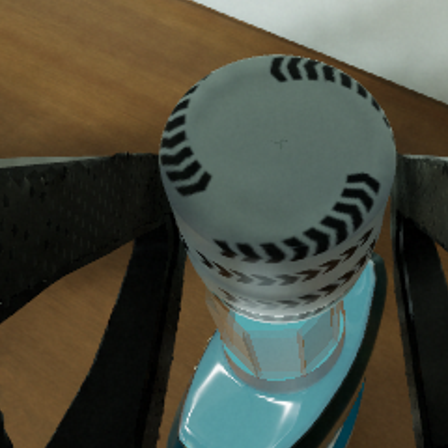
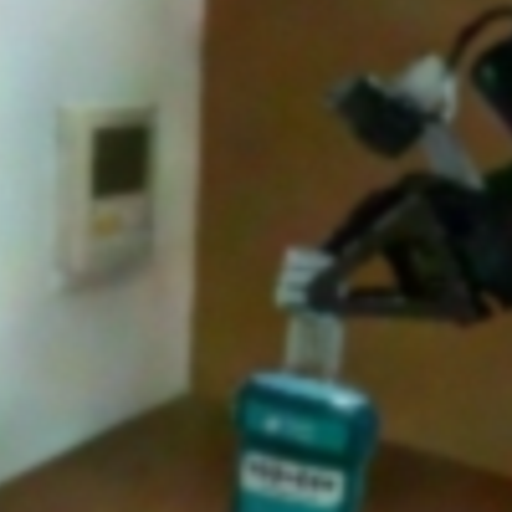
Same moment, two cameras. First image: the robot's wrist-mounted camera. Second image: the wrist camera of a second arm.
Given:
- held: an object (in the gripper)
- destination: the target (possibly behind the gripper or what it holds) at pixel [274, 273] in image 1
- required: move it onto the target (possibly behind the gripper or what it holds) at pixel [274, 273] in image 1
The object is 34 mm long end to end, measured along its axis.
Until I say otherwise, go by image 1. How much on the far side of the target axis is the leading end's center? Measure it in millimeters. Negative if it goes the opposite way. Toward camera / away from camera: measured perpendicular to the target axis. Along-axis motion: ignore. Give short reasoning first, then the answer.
Image 1: leading end at [282, 237], target at [274, 273]
Image 2: leading end at [306, 313], target at [317, 321]
Let g be the gap along the axis, d the offset away from image 1's camera, and s the offset to the right in image 1
s ≈ 2.5 mm
In image 1 it looks 6.2 mm out along the axis: 0.45 g + 0.89 d - 0.03 s = 6.2
In image 2 it looks 3.5 mm out along the axis: 0.98 g - 0.08 d + 0.19 s = 3.5
Solving: g = 3.5 mm, d = 5.3 mm
=> +5.3
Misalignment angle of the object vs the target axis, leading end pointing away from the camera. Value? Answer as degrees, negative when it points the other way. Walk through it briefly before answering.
If it were straight, the object would be seen about 30° from end-on
It's seen about 21° from end-on
Its upper end leans 30 - 21 = 9° closer to the camera, so its leading end points farther from the camera
=> +9
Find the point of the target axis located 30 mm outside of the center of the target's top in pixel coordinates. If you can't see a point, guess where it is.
[257, 177]
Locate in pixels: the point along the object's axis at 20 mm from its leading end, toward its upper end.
[281, 189]
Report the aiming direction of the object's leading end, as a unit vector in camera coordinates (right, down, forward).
[-0.08, 0.45, 0.89]
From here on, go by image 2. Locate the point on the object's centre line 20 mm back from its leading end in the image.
[315, 278]
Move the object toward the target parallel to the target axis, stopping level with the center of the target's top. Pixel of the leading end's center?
[305, 319]
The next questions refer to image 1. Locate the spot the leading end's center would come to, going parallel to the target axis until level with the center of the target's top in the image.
[283, 246]
